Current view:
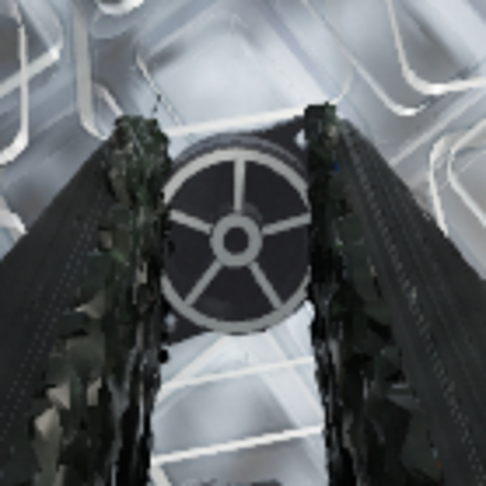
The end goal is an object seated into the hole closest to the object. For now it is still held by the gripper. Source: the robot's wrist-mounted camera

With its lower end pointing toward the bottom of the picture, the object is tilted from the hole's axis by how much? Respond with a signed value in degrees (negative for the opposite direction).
-23
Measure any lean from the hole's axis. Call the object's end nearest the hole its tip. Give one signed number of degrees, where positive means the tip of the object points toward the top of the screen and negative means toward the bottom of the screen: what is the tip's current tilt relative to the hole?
23
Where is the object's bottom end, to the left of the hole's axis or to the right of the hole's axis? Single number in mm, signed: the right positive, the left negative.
0
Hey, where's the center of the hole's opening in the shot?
(240, 264)
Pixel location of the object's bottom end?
(237, 223)
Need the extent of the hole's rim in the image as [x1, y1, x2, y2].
[79, 141, 413, 405]
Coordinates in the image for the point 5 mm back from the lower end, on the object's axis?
(236, 236)
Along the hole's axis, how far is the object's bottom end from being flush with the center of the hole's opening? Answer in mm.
Hard to tell from nearly end-on: probably 30 to 45 mm. A look from the side would help.
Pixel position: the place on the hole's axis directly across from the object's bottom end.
(234, 223)
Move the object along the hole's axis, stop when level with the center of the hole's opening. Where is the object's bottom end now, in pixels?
(243, 264)
